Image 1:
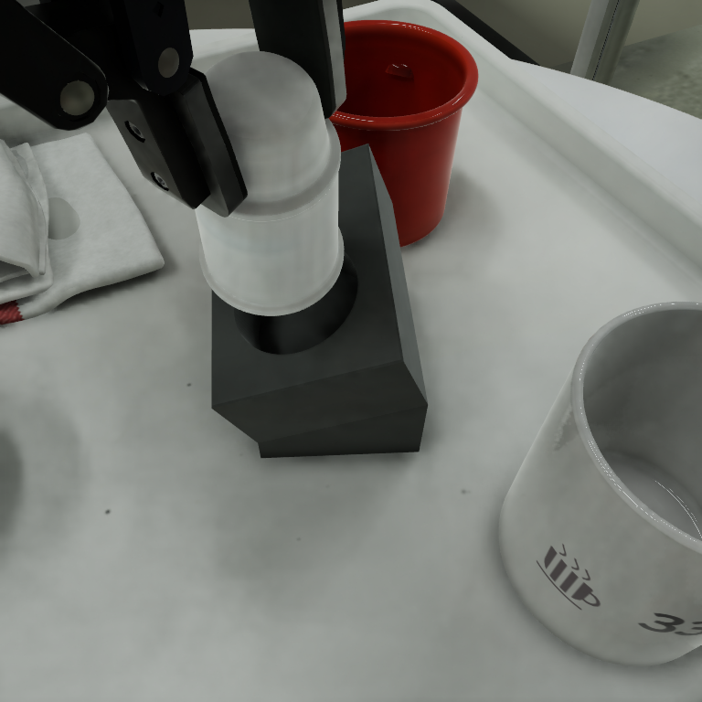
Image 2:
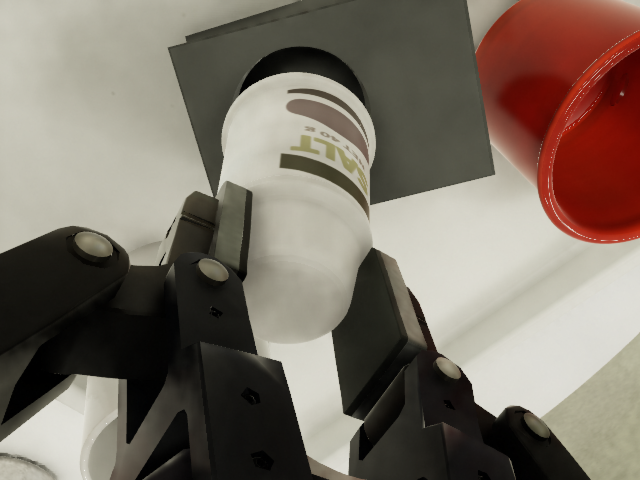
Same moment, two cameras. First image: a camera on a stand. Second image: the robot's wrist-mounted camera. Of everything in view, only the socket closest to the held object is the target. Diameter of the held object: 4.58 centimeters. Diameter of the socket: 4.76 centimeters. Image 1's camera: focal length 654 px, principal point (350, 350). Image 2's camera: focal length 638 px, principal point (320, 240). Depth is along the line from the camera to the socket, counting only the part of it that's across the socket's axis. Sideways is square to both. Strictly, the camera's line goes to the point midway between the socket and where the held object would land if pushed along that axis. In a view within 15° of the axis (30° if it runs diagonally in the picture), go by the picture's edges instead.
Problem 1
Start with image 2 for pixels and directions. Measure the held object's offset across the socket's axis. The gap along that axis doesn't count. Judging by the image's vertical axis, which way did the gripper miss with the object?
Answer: Down
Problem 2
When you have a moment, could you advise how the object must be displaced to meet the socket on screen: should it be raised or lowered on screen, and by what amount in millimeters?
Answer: Raised, 4 mm
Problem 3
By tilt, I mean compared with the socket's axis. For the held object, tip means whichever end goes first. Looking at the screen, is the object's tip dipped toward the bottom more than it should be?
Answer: No
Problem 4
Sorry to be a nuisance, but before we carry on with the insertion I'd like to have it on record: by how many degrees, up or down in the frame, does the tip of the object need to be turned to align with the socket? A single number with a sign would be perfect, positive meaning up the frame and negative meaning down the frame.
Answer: -22°
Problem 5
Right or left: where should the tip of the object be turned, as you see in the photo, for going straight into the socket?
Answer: left
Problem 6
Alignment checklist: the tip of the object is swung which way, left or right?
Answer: right
